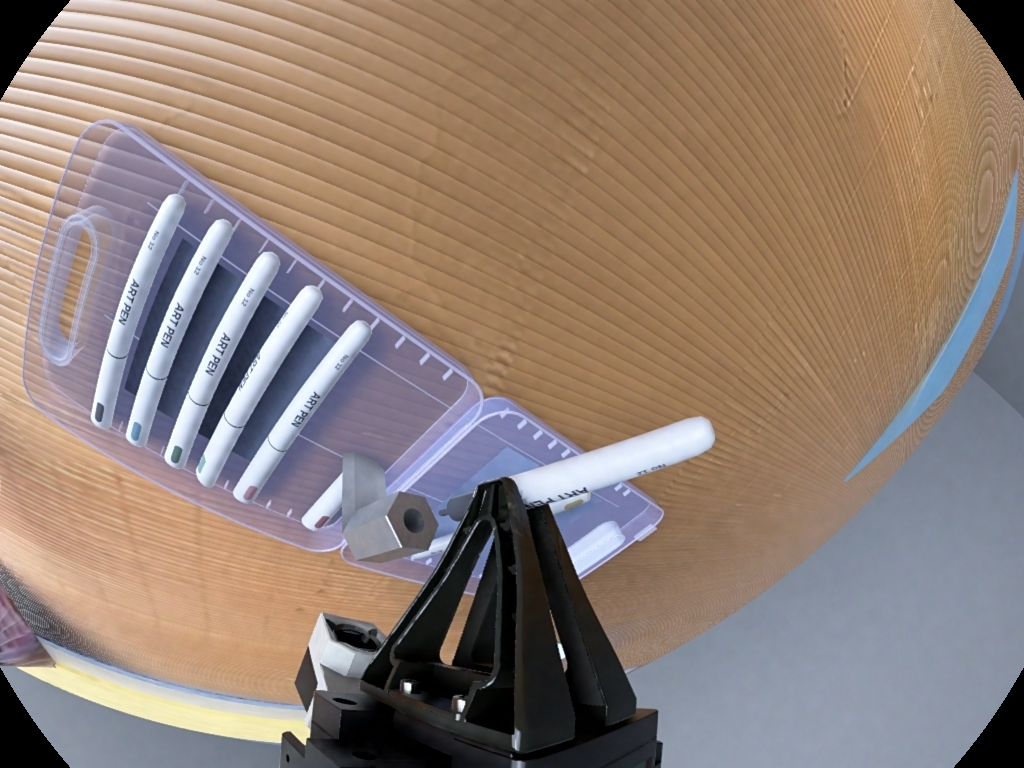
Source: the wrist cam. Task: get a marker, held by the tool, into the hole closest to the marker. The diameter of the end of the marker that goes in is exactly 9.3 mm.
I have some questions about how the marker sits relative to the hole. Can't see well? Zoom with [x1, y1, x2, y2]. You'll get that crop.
[390, 460, 490, 560]
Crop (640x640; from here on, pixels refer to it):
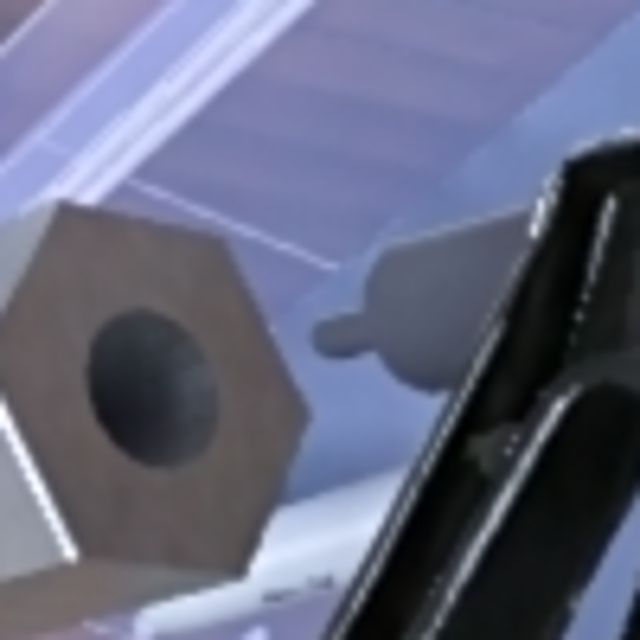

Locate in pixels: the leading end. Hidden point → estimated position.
[317, 341]

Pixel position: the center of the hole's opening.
[153, 388]

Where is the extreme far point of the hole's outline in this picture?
[211, 367]

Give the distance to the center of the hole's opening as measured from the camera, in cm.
16.5 cm

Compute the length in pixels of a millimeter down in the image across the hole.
16.0

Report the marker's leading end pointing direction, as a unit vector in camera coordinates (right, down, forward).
[-0.76, 0.36, 0.55]

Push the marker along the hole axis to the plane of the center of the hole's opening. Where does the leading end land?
[180, 392]

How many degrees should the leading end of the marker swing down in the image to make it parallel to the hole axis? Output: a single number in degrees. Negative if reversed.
+5.2

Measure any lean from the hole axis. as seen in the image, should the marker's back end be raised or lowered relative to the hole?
it should be raised.

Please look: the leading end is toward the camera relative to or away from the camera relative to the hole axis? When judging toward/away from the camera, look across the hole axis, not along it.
Away

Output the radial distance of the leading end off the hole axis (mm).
2 mm
